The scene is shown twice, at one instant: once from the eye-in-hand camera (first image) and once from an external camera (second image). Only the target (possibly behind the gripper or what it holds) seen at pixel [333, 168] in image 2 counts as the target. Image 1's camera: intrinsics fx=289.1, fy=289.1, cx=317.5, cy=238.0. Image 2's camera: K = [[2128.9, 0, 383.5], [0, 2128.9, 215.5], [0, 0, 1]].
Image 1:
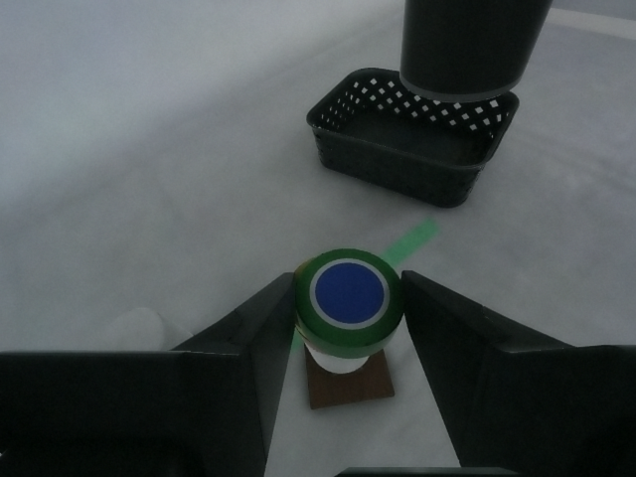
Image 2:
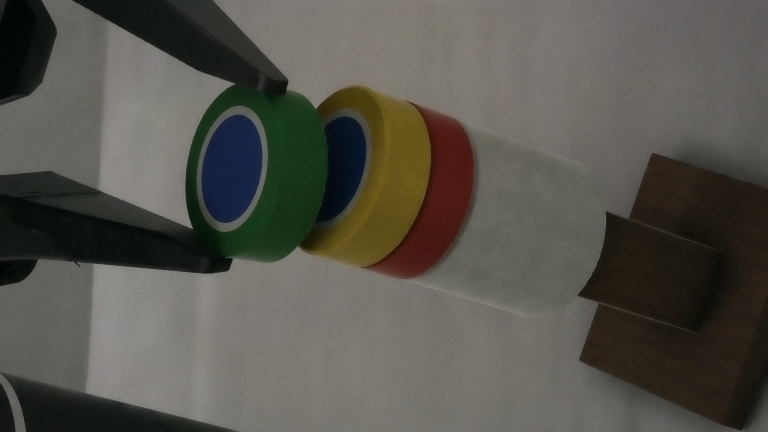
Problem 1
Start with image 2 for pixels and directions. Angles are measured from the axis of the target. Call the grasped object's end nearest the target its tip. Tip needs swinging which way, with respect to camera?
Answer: Toward the camera.

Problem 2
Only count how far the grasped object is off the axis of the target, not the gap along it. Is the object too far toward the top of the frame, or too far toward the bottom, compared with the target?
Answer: Too far toward the bottom

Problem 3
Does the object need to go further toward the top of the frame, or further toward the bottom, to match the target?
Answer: Further toward the top

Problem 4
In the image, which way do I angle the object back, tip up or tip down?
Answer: Tip down

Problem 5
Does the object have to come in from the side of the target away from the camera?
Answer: Yes
